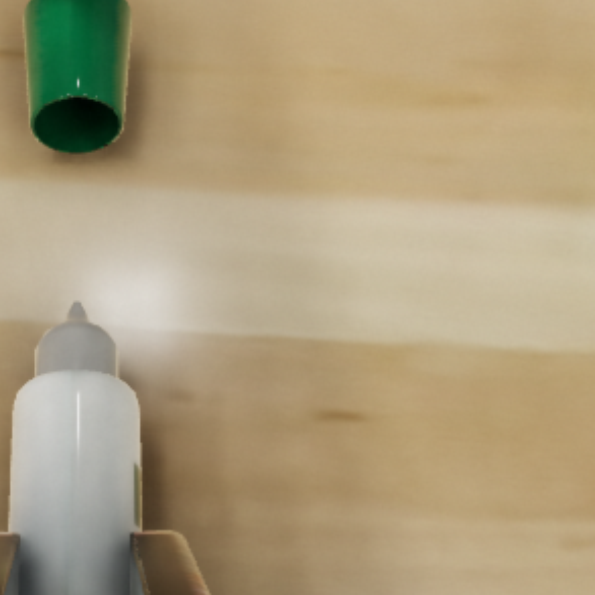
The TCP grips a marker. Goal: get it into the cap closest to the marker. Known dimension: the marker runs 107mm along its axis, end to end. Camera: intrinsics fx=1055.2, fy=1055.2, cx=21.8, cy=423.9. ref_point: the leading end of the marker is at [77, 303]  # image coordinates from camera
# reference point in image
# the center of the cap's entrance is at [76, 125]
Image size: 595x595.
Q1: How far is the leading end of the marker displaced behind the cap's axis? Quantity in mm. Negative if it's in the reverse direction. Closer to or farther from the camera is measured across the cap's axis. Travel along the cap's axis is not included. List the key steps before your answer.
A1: Leading end at [77, 303], cap at [76, 125]
Gap along the axis ≈ 33.3 mm
Pushed straight in, it lands at [78, 117]
Its miss has a component of 8.1 px toward the viewer
Scale that way ≈ 4.02 px/mm
Offset = 8.1 / 4.02 = 2.0 mm
Answer: -2.0

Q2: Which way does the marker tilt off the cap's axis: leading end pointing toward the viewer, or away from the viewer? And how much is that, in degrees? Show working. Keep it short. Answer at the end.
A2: If it were straight, the marker would be seen about 61° from end-on
It's seen about 58° from end-on
Its back end leans 61 - 58 = 3° toward the viewer, so its leading end points away from the viewer
Answer: away, 3°
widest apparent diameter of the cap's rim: 86 px
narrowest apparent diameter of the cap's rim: 54 px
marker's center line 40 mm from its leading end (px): [74, 565]
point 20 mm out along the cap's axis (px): [75, 232]
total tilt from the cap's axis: 3°
